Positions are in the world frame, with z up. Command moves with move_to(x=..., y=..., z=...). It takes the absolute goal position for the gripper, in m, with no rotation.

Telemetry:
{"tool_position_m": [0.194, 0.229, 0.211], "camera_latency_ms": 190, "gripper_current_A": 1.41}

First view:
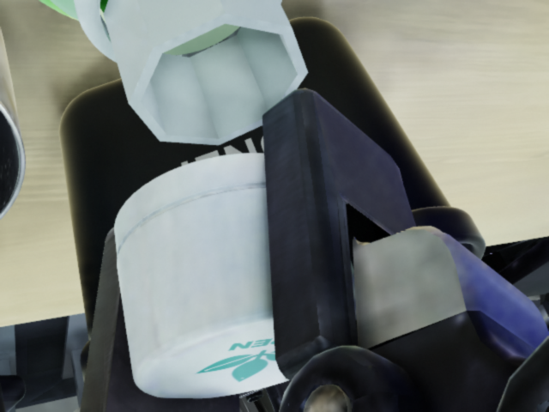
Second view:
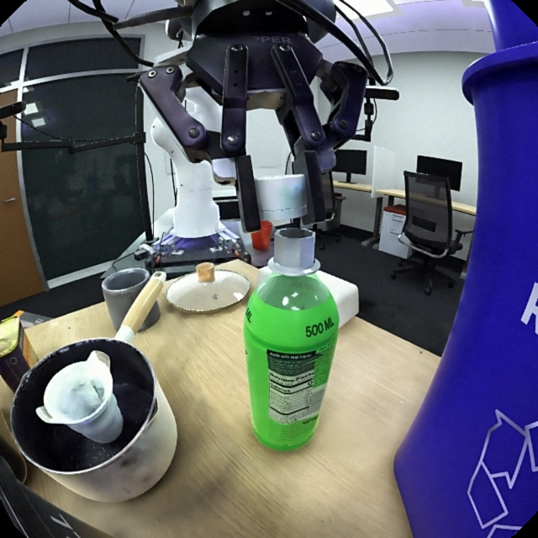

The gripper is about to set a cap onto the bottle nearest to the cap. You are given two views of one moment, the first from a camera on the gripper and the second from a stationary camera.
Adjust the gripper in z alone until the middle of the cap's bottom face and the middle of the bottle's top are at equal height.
move_to(x=0.194, y=0.229, z=0.199)
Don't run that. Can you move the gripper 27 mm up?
move_to(x=0.194, y=0.229, z=0.238)
